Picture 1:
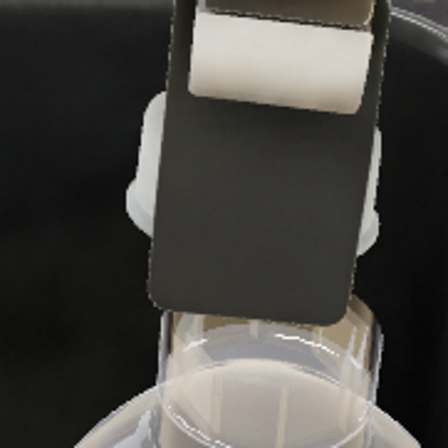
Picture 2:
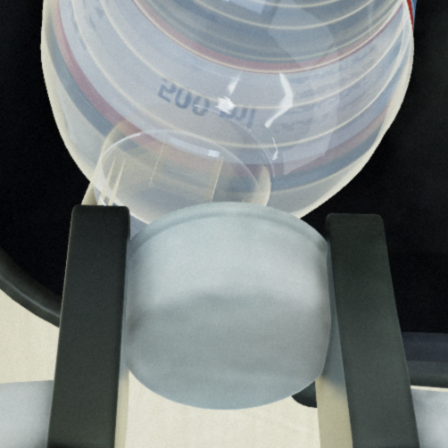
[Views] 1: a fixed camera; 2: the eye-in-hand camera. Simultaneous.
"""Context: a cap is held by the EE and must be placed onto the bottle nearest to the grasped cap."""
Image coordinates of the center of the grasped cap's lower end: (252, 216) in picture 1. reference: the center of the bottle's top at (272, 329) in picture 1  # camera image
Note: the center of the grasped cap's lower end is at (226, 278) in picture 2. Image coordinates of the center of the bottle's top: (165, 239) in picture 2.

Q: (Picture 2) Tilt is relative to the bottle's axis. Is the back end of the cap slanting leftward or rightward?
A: It slants rightward.

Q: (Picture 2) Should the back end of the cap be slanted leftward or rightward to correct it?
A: It should be slanted leftward.

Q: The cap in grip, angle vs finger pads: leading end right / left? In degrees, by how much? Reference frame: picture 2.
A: 0 deg

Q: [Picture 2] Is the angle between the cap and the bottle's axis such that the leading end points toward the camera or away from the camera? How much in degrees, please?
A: toward, 1 deg

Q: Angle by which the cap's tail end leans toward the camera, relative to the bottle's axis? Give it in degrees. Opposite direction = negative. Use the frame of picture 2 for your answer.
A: -1

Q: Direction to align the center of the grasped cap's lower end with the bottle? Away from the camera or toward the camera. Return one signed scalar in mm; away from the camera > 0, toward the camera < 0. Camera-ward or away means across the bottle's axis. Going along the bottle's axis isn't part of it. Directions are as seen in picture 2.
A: 5

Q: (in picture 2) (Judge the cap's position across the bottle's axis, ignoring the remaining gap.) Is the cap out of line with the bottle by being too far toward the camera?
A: Yes

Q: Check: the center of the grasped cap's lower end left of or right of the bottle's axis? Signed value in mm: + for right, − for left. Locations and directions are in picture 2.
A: 9

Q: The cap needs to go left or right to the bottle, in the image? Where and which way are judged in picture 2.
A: Left

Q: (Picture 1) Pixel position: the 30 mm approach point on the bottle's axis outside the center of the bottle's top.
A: (293, 100)

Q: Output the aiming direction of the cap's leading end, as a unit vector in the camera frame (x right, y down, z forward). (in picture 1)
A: [-0.12, 0.91, 0.40]

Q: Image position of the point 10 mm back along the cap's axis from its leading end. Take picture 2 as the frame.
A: (228, 338)

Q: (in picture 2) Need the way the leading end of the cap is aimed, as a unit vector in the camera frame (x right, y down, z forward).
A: [-0.04, -0.73, 0.68]

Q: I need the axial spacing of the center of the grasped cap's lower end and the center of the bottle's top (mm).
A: 8 mm

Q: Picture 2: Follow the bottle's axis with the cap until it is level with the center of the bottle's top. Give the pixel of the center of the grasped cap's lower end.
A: (237, 235)

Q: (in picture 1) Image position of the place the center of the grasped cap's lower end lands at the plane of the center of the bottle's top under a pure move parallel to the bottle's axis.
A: (247, 275)
